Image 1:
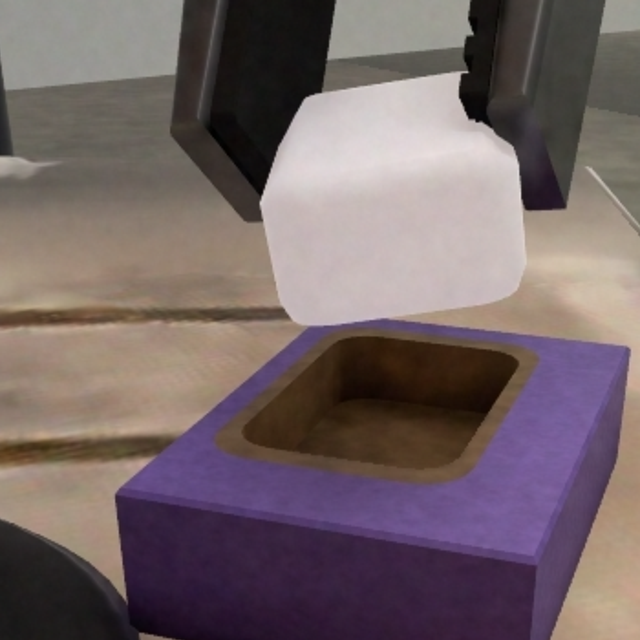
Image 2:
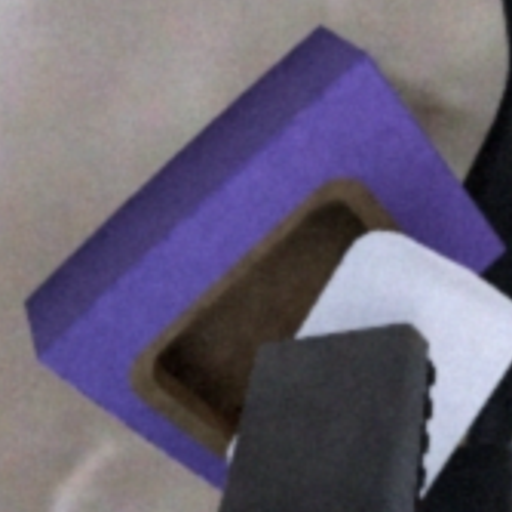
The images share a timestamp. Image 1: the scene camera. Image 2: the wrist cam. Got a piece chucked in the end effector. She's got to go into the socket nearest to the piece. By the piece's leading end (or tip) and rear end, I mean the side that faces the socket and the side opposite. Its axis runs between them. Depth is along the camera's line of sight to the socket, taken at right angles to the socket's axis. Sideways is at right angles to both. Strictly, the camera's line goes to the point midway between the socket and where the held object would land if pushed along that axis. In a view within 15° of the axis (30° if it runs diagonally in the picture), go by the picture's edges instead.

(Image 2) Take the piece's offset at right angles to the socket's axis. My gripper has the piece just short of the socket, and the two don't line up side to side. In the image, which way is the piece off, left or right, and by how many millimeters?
Right, 4 mm
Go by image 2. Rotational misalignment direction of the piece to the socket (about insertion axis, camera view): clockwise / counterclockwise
counterclockwise
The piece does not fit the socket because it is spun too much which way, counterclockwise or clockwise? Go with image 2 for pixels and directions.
counterclockwise
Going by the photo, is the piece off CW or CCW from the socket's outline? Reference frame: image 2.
It's off 17° CCW.
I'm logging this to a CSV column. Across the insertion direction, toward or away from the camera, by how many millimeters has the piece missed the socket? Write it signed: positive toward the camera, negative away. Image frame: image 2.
4
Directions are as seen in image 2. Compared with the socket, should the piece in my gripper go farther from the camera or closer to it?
It should go farther from the camera.
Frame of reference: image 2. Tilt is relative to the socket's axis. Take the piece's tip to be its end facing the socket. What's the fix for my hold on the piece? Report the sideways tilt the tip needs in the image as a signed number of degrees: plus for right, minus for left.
7°
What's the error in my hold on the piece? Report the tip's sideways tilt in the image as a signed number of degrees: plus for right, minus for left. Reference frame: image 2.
-7°
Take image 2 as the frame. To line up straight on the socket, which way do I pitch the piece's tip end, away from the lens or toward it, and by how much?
Away from the lens, 7°
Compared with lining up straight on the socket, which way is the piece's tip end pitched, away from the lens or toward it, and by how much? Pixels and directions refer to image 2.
Toward the lens, 7°
